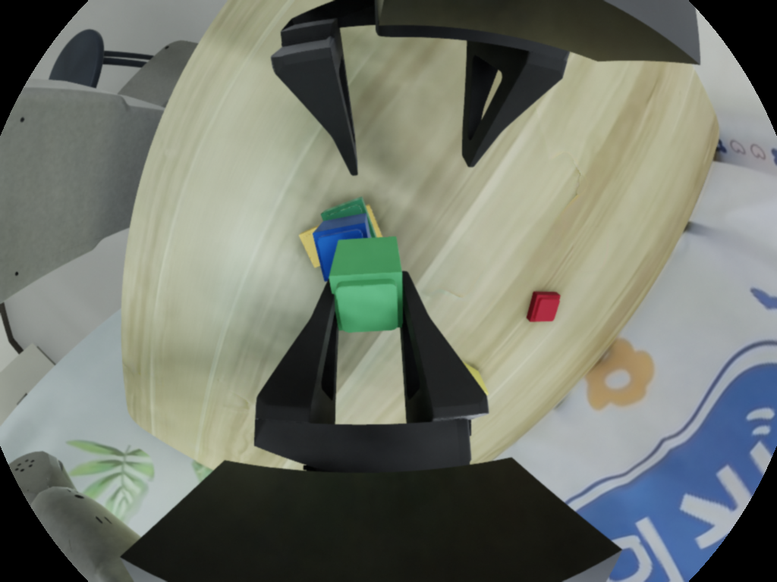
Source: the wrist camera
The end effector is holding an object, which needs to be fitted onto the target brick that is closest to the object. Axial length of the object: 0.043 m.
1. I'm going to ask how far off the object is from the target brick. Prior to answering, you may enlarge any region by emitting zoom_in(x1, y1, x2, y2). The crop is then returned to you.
zoom_in(290, 180, 450, 340)
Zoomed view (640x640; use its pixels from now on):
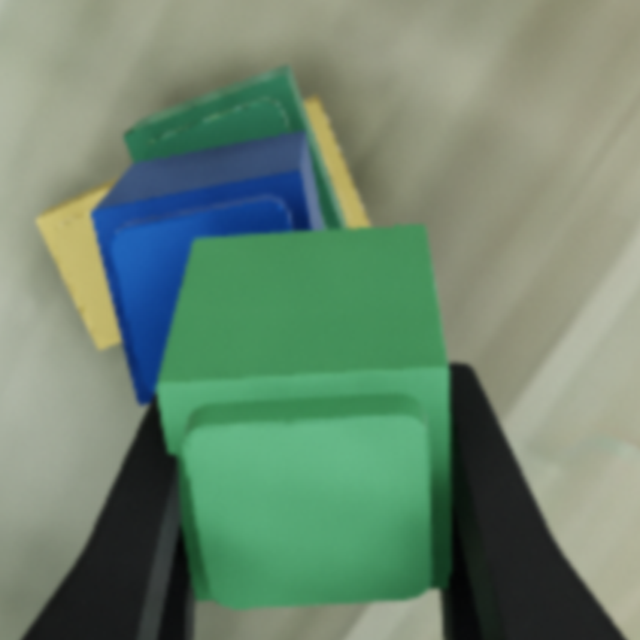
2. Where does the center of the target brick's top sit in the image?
(212, 301)
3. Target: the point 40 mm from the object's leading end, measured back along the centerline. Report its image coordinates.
(312, 503)
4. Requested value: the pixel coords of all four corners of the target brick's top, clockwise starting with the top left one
(103, 231), (285, 196), (318, 370), (145, 400)
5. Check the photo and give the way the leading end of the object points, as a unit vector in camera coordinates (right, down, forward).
[-0.04, -0.57, 0.82]
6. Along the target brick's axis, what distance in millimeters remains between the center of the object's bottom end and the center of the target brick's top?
4.6 mm
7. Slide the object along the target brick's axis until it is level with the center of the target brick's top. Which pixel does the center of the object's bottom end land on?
(317, 319)
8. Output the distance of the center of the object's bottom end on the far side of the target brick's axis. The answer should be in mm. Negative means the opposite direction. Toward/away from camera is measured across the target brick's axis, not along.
+0.3
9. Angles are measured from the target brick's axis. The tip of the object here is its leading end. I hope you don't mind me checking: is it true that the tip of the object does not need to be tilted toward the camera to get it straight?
Yes
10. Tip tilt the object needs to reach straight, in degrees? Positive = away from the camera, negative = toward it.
+10°
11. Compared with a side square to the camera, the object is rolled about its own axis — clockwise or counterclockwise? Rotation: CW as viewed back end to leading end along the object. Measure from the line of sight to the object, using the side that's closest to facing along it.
Counterclockwise
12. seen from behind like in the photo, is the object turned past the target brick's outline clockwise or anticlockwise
clockwise
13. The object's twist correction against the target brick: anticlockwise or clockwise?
The twist correction is anticlockwise.
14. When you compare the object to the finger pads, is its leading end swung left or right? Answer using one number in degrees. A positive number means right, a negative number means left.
+1
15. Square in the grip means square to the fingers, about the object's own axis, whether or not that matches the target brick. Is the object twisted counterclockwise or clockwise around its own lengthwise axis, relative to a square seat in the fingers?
Counterclockwise
